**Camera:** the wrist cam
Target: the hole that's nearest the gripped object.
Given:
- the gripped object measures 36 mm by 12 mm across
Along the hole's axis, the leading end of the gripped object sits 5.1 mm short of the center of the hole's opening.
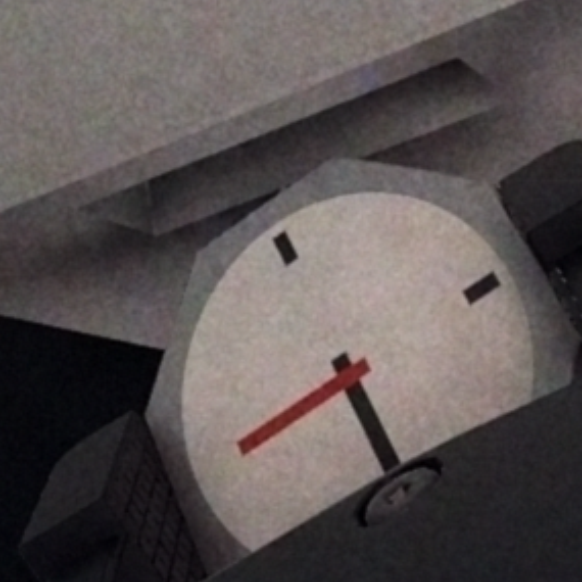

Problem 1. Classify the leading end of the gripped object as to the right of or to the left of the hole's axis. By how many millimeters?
Left, 1.2 mm

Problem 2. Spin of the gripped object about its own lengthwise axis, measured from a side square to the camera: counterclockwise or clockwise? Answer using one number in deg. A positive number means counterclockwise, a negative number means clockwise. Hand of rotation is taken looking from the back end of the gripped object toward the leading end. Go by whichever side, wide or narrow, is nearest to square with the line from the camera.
16

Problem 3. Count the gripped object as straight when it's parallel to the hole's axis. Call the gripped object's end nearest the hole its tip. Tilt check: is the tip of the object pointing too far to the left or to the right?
left

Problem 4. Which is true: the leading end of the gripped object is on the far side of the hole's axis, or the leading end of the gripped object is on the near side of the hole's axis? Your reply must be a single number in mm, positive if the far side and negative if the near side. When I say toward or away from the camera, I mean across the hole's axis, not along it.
3.6

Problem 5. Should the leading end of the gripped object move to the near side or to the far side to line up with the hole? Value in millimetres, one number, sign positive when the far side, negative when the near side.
-3.6

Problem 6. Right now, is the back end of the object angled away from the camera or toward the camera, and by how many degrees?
Toward the camera, 13 degrees

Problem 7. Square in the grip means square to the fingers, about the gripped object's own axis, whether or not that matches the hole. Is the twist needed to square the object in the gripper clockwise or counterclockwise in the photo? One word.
clockwise
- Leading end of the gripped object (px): (294,223)
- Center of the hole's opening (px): (292,154)
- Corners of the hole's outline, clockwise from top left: (73,209), (457,56), (514,99), (155,236)
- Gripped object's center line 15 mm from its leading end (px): (364,362)
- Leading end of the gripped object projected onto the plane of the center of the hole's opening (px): (282,170)
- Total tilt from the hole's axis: 17°
